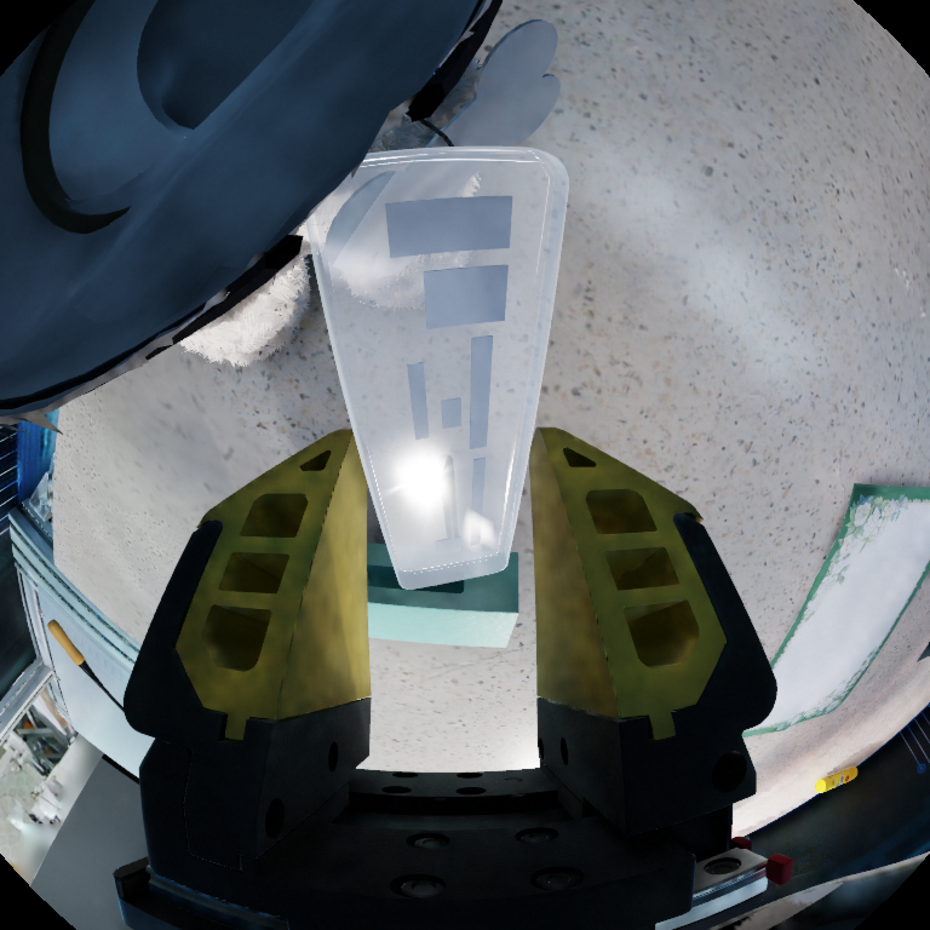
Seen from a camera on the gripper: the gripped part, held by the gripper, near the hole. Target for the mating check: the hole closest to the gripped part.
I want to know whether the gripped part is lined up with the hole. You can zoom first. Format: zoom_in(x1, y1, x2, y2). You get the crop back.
zoom_in(140, 200, 660, 720)
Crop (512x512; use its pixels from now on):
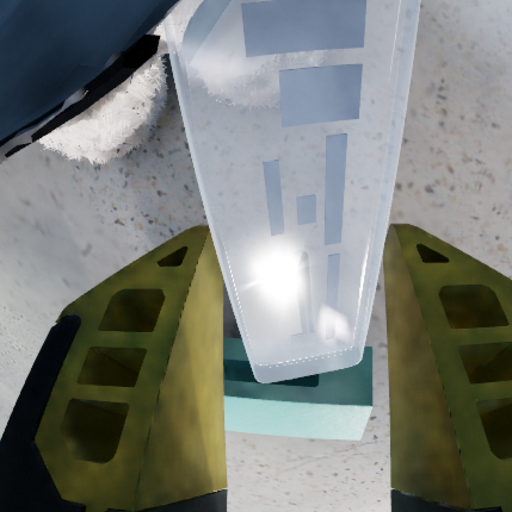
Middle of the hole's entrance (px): (267,373)
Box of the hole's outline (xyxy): [214, 358, 320, 387]
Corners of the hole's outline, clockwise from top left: (218,358), (320,366), (319,387), (214,378)
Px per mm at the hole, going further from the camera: 2.4
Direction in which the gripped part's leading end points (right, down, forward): [0.00, 0.64, 0.77]
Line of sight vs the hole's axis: 25°
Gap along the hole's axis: 8.1 mm
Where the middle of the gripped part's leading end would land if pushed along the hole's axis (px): (308,377)
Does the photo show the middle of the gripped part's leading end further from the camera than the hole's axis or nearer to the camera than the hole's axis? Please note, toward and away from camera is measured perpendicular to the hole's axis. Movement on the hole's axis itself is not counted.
Nearer
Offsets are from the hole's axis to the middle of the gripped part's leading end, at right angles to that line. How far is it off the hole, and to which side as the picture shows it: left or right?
14.8 mm to the right
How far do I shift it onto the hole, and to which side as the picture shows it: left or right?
14.8 mm to the left
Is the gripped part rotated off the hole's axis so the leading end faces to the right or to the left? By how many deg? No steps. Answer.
Right, 1°
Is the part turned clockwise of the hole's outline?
No.
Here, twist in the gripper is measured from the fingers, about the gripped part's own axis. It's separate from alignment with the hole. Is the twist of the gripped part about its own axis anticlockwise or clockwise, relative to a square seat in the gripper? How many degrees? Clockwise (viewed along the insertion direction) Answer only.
Anticlockwise, 11°
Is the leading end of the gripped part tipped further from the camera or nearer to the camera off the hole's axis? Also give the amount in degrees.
Further, 1°
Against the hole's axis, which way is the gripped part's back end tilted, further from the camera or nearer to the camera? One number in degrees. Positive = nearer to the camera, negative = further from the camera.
1
